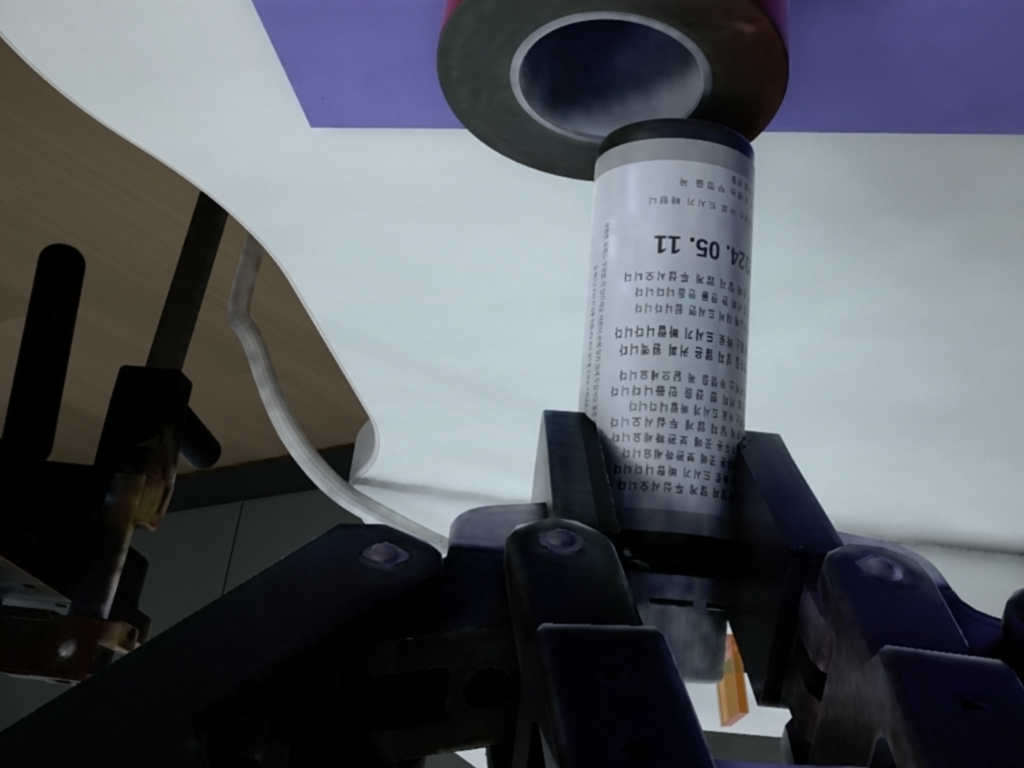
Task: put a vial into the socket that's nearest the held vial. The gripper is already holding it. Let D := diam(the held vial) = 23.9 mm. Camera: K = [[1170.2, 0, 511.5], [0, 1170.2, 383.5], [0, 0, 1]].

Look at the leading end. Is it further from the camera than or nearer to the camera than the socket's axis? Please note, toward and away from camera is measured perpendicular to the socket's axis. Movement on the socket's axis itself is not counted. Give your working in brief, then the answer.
Leading end at (675, 147), socket at (610, 83)
Gap along the axis ≈ 4.9 mm
Pushed straight in, it lands at (677, 120)
Its miss has a component of 33.2 px further from the camera
Scale that way ≈ 4.26 px/mm
Offset = 33.2 / 4.26 = 7.8 mm
Answer: Further

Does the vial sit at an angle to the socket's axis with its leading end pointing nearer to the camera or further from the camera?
Nearer

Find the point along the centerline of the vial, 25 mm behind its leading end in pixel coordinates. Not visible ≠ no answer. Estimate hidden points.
(666, 306)

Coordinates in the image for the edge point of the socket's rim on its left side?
(519, 79)

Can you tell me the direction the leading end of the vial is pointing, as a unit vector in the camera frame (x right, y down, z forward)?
[0.08, -0.98, 0.20]

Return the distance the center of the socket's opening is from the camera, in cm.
17.9 cm

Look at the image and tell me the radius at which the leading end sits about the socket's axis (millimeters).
13.0
